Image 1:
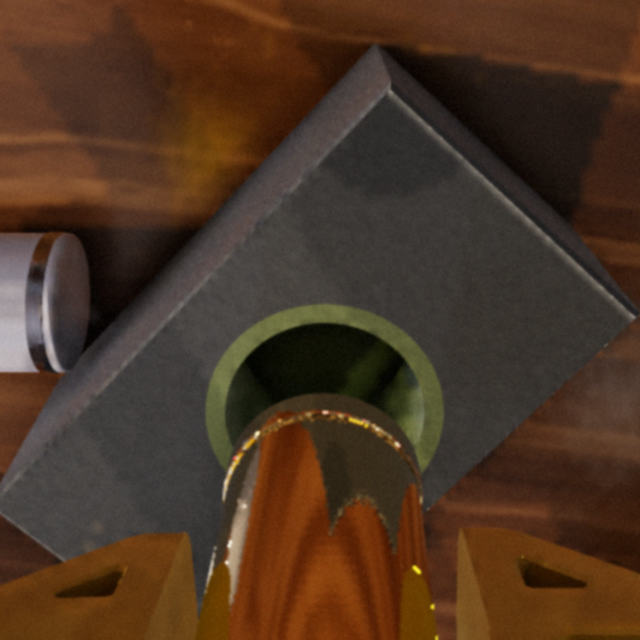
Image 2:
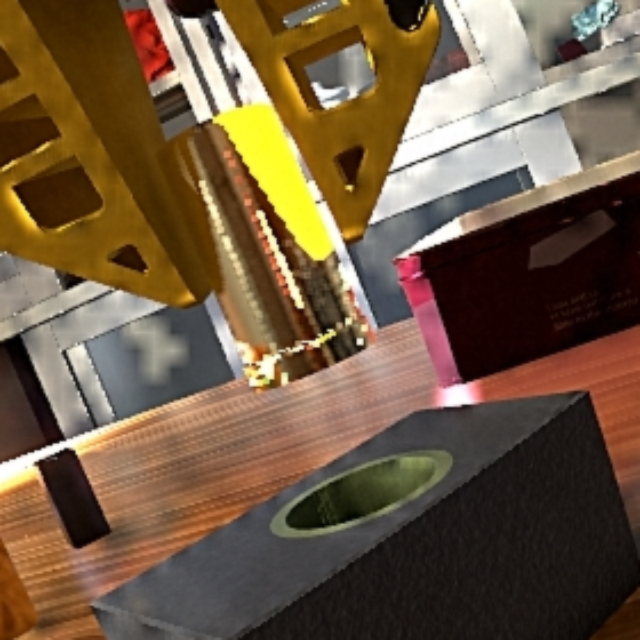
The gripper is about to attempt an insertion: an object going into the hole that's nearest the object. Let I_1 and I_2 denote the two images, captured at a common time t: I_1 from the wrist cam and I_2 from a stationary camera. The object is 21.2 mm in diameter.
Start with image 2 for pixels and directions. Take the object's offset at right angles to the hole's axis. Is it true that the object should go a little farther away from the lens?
No

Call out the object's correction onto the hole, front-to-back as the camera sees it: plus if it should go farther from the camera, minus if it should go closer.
-3.5 mm
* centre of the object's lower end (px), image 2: x=314, y=365

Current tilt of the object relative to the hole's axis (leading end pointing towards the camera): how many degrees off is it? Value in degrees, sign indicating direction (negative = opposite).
1

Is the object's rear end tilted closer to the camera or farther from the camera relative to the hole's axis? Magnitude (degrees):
farther, 1 deg
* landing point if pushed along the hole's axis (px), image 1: x=323, y=390
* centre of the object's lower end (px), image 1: x=323, y=481
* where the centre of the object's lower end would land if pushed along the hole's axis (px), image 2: x=362, y=484
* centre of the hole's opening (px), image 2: x=360, y=491
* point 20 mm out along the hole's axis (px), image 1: x=324, y=503
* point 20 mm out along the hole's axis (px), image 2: x=315, y=376
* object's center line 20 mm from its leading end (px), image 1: x=319, y=603
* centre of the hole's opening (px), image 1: x=324, y=415

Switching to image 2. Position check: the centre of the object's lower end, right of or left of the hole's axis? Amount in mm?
right, 0.6 mm
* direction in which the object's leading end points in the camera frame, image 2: [0.39, 0.91, 0.12]

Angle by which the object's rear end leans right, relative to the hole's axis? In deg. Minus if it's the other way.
-1

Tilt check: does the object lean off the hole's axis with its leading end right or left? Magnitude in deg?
right, 1 deg
